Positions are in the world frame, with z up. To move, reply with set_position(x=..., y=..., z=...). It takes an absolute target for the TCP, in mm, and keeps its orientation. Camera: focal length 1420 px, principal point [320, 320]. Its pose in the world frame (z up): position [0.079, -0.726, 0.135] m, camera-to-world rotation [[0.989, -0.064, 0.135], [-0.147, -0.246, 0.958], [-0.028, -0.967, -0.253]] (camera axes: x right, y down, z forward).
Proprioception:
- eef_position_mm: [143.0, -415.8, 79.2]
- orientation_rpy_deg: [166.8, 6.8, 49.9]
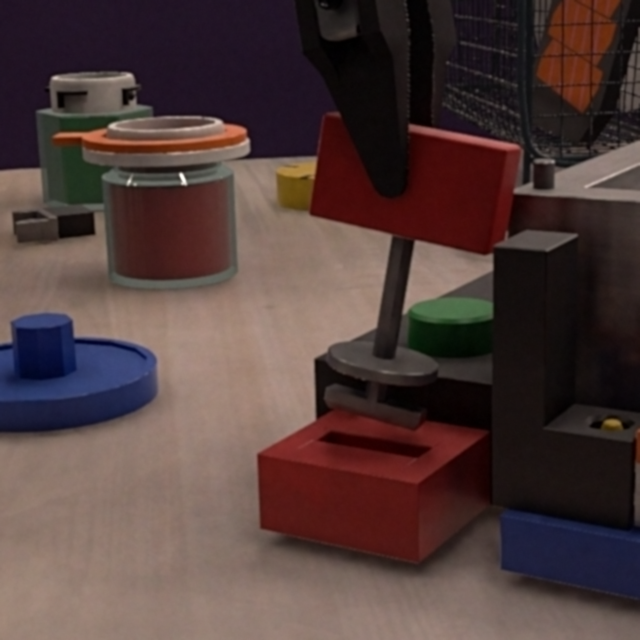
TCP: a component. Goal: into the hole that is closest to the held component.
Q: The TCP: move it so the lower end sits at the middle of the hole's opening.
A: set_position(x=142.8, y=-415.7, z=73.0)
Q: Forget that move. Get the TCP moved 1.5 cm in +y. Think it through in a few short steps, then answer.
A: Now at [143.0, -415.8, 79.2]
Move by [0.0, 15.0, 0.0]
x: 143.0 + 0.0 = 143.0
y: -415.8 + 15.0 = -400.8
z: 79.2 + 0.0 = 79.2
=> set_position(x=143.0, y=-400.8, z=79.2)
